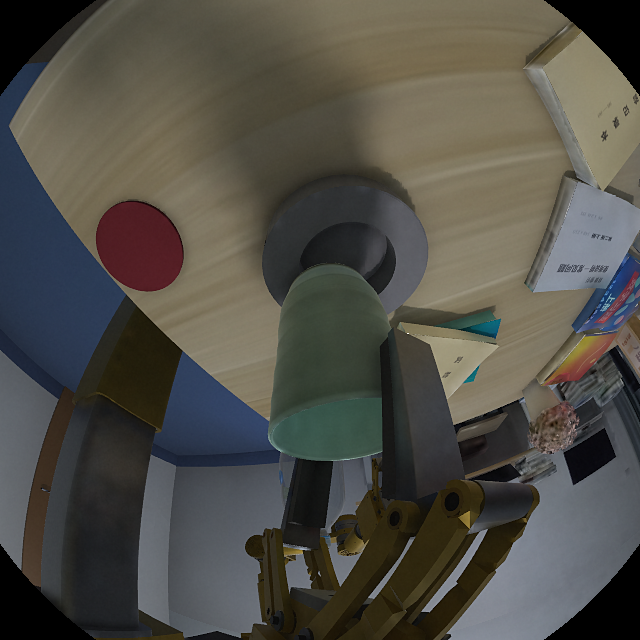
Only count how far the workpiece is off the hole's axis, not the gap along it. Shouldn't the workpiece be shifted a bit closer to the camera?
Yes

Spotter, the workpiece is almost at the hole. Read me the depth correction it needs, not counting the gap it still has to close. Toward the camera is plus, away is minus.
+17.8 mm

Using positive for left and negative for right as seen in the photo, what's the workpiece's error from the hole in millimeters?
+19.0 mm

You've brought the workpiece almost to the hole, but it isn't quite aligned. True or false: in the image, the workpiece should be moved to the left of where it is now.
False
